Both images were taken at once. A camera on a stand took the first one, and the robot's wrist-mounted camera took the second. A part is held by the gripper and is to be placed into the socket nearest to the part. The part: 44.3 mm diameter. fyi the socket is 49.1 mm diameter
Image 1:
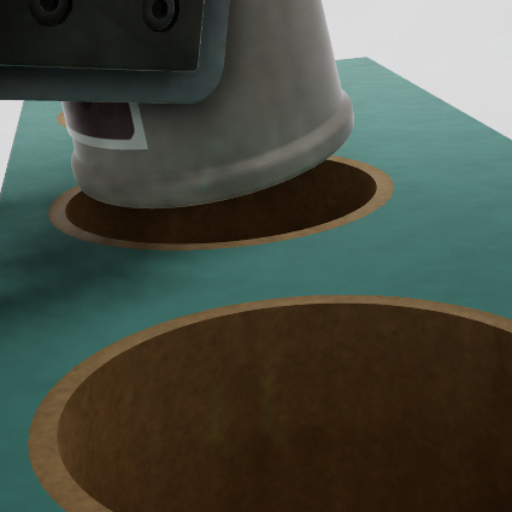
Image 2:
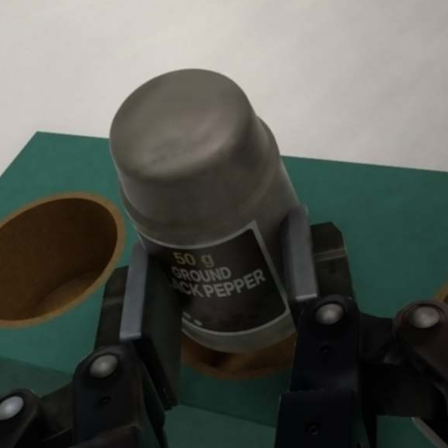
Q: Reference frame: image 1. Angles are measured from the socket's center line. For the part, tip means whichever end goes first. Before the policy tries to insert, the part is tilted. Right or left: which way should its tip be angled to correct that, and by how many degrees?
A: Left, 7 degrees
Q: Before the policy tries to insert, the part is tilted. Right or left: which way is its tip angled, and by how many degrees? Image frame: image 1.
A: Right, 7 degrees
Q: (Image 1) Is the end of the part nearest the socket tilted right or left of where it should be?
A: right
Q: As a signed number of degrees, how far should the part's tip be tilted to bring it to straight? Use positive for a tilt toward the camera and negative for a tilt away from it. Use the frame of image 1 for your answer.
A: +7°
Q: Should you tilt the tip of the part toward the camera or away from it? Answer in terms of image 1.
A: toward
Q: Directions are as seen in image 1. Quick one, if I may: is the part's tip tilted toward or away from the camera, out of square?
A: Away
